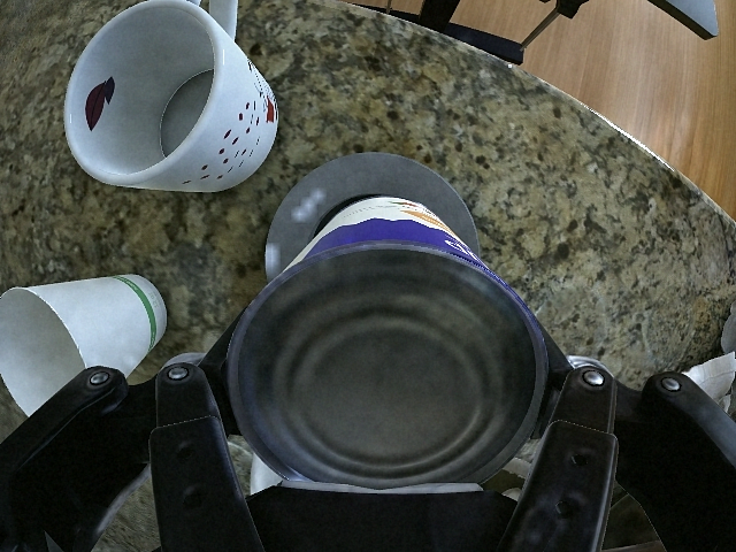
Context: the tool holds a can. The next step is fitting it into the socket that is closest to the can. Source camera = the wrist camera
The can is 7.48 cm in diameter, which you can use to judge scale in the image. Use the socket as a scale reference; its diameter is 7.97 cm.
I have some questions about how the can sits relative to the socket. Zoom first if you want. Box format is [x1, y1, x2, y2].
[140, 80, 550, 490]
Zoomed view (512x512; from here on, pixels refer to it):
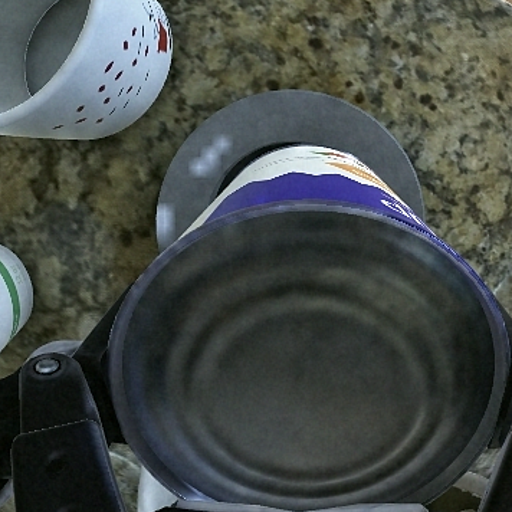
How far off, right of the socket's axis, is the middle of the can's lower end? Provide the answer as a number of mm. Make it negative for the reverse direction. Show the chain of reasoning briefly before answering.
Leading end at (307, 237), socket at (292, 228)
Gap along the axis ≈ 26.2 mm
Pushed straight in, it lands at (303, 227)
Its miss has a component of 11.2 px right
Scale that way ≈ 2.2 px/mm
Offset = 11.2 / 2.2 = 5.1 mm
Final answer: 5.1
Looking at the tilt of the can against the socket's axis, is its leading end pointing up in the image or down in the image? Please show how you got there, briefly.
Leading end at (307, 237)
50 mm back along its center line: (307, 284)
If it were straight, that would be at (318, 267)
The difference has a component of 17.1 px down in the image
At about 3.27 px/mm, that's 17.1 / 3.27 = 5.2 mm
Its back end leans asin(5.2 / 50) = 6° that way, so its leading end points up in the image
Final answer: up
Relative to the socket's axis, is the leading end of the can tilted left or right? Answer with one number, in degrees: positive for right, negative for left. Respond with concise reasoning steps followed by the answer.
Leading end at (307, 237)
50 mm back along its center line: (307, 284)
If it were straight, that would be at (318, 267)
The difference has a component of 10.7 px left
At about 3.37 px/mm, that's 10.7 / 3.37 = 3.2 mm
Its back end leans asin(3.2 / 50) = 4° that way, so its leading end points right
Final answer: 4
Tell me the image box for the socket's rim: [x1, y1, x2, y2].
[205, 140, 378, 311]
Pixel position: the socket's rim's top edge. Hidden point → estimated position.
(292, 140)
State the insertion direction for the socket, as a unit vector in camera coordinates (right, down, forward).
[-0.02, -0.19, 0.98]
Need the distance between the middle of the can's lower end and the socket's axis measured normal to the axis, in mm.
5.1
